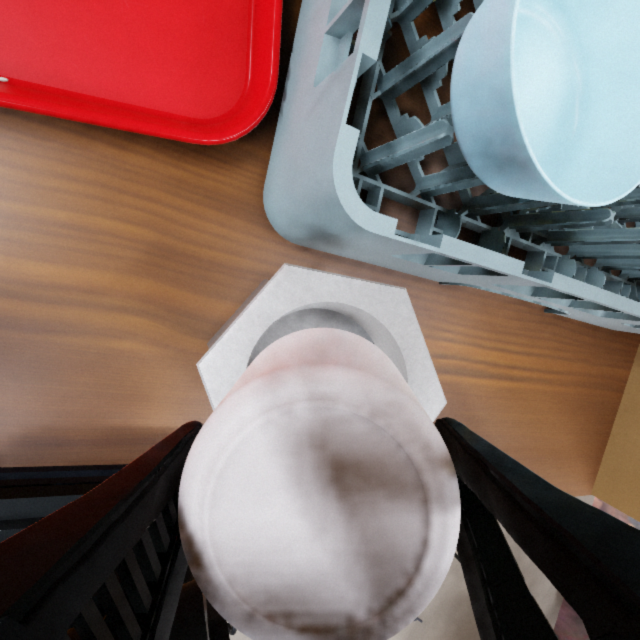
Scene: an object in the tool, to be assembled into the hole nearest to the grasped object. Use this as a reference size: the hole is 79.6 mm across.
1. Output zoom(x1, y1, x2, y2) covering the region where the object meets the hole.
zoom(170, 250, 560, 640)
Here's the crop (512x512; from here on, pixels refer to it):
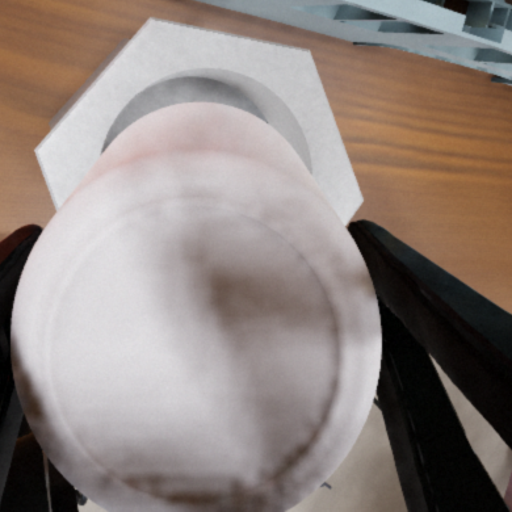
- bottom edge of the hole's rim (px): (209, 288)
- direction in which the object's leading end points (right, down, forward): [0.01, 0.05, 1.00]
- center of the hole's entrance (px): (209, 177)
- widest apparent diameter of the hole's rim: 222 px
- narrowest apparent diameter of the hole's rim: 213 px
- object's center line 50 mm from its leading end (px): (198, 270)
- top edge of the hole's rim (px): (208, 68)

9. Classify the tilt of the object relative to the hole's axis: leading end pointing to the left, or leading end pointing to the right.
right

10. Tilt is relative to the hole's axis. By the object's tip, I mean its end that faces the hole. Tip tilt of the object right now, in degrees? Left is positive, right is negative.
-11°
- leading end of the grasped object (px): (199, 218)

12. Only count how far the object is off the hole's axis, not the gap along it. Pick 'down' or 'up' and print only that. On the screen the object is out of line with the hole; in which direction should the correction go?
up

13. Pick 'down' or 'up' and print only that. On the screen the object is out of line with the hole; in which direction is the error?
down
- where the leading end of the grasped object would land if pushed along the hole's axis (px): (191, 209)
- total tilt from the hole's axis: 11°
